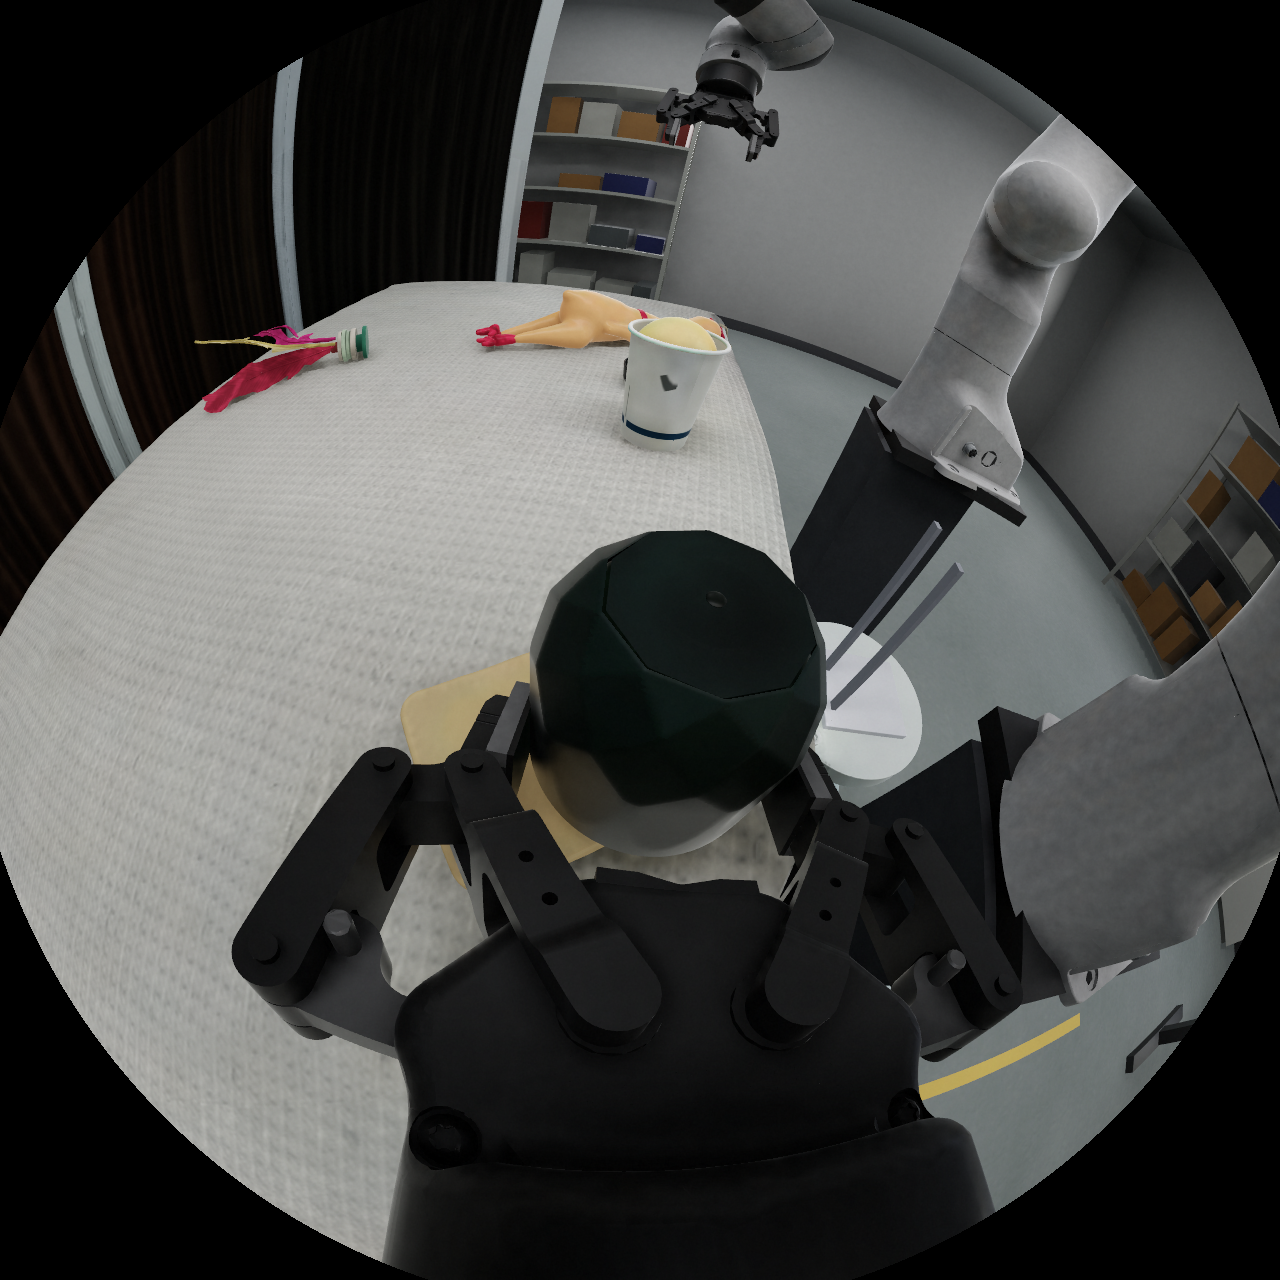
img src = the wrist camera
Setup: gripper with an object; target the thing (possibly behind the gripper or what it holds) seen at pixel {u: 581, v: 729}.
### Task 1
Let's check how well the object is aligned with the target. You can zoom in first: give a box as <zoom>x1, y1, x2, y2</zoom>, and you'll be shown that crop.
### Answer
<zoom>340, 430, 1050, 1140</zoom>
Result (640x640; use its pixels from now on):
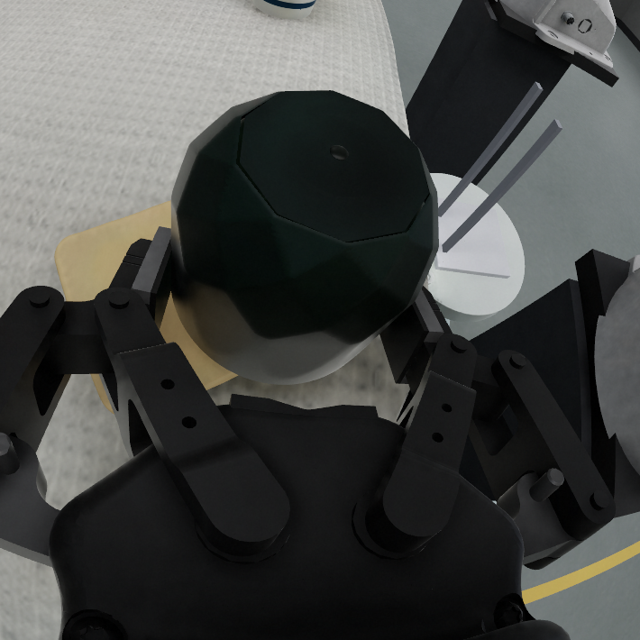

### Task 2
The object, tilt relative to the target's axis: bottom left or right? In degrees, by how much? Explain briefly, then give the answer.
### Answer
Bottom at (279, 278)
50 mm back along its center line: (318, 194)
If it were straight, that would be at (318, 196)
The difference has a component of 1.1 px left
At about 3.91 px/mm, that's 1.1 / 3.91 = 0.3 mm
Its top leans asin(0.3 / 50) = 0° that way
Answer: 0°

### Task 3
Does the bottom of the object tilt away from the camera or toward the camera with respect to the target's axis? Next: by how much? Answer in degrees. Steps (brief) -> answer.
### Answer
If it were straight, the object would be seen about 27° from end-on
It's seen about 28° from end-on
Its top leans 28 - 27 = 1° away from the camera, so its bottom points toward the camera
Answer: Toward, 1°
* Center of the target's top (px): (217, 270)
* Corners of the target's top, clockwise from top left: (46, 241), (295, 157), (387, 289), (111, 423)
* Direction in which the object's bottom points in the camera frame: [-0.18, 0.60, 0.78]
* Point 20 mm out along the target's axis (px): (221, 244)

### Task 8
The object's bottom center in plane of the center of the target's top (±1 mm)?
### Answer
No
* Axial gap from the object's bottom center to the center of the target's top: 9.8 mm
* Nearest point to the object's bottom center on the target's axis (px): (219, 258)
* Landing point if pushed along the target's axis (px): (274, 288)
